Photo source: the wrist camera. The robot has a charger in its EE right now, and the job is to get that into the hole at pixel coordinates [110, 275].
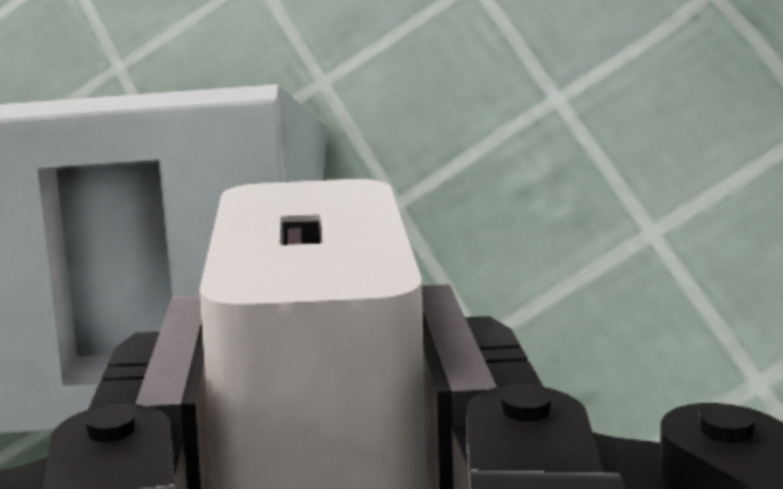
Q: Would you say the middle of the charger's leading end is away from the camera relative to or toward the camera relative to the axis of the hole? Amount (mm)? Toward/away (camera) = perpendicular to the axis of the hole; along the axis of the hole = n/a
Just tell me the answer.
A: 23.5 mm toward

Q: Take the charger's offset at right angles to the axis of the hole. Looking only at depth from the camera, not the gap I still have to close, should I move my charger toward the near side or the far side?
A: Toward the far side.

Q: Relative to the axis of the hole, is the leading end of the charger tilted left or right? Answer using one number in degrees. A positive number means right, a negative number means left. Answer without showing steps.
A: -1

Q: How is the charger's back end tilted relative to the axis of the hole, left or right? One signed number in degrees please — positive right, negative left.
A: 1

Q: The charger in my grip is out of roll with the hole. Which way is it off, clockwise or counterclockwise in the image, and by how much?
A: Clockwise, by 2°.

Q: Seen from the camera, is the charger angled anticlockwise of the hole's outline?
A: No

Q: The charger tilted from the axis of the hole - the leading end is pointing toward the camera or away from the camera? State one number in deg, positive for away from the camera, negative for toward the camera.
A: -1

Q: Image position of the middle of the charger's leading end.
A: x=312, y=329

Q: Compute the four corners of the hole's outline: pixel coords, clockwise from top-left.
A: x=37, y=168, x=158, y=159, x=180, y=378, x=62, y=386

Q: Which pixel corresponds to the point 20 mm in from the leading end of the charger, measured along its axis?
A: x=315, y=386

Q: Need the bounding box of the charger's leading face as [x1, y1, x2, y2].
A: [234, 178, 386, 474]

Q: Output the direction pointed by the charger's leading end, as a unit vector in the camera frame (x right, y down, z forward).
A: [-0.01, -0.18, 0.98]

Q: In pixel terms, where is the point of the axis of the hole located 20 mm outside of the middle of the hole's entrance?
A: x=92, y=308

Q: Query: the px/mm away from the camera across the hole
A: 4.4

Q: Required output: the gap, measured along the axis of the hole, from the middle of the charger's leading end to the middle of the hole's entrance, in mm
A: 61.5

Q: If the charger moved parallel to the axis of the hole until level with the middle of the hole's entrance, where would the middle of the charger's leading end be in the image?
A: x=309, y=220

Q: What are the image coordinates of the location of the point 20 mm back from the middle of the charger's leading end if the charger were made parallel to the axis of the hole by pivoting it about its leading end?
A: x=313, y=384
